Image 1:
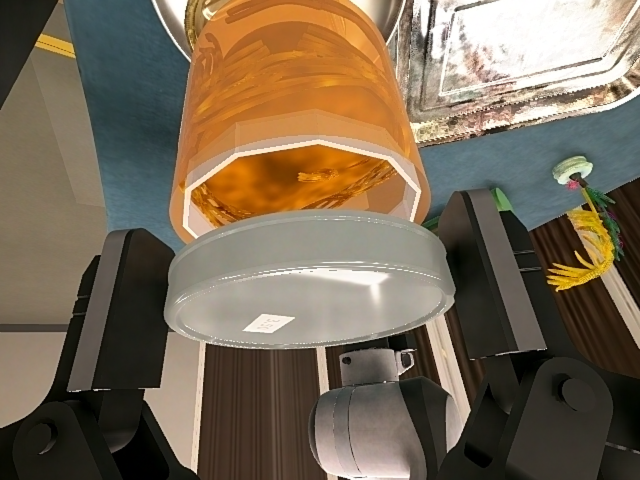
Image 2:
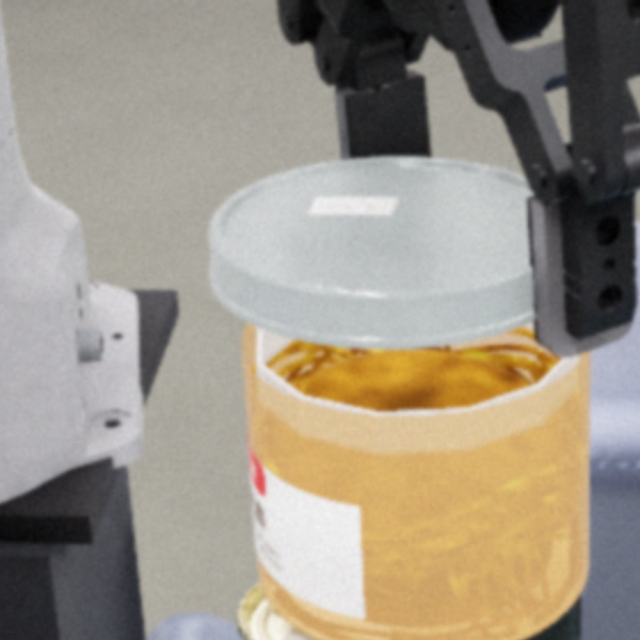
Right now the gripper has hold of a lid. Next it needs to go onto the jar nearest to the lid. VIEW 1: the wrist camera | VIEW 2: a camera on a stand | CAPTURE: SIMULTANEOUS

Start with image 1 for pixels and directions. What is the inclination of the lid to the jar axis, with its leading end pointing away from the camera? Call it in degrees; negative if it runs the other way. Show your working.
If it were straight, the lid would be seen about 70° from end-on
It's seen about 69° from end-on
Its rear end leans 70 - 69 = 1° toward the camera, so its leading end points away from the camera
Answer: 1

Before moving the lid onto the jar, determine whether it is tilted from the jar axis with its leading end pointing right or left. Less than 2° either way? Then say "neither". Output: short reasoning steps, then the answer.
Leading end at (311, 282)
10 mm back along its center line: (313, 312)
If it were straight, that would be at (313, 313)
The difference has a component of 0.5 px left
At about 3.2 px/mm, that's 0.5 / 3.2 = 0.2 mm
Its rear end leans asin(0.2 / 10) = 1° that way, so its leading end points right
Answer: neither

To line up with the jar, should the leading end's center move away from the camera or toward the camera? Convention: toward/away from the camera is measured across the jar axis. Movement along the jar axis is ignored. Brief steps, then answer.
Image 1: leading end at (311, 282), jar at (304, 225)
Image 2: leading end at (391, 271), jar at (414, 336)
Let g be the gap along the axis, d the offset away from image 1's camera, and s the offset to the right in image 1
s ≈ 0.7 mm
In image 1 it looks 19.0 mm out along the axis: 0.86 g + 0.5 d = 19.0
In image 2 it looks -4.9 mm across the axis (right is positive): -0.91 d + 0.42 s = -4.9
Solving: g = 18.8 mm, d = 5.7 mm
Answer: Toward
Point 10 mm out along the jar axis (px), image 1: (306, 251)
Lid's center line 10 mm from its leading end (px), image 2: (391, 231)
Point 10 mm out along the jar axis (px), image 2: (413, 298)
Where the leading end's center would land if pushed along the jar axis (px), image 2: (394, 342)
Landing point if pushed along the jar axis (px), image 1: (306, 233)

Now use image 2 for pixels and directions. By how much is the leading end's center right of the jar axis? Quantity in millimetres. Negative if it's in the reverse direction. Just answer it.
-4.9

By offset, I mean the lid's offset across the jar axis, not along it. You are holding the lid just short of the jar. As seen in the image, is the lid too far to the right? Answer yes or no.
No

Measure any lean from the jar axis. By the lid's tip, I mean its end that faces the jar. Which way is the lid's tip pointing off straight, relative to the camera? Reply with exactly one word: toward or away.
toward

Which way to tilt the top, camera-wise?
Toward the camera.

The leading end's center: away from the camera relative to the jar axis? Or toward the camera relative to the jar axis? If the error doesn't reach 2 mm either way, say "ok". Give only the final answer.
Toward

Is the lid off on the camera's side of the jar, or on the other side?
the camera's side
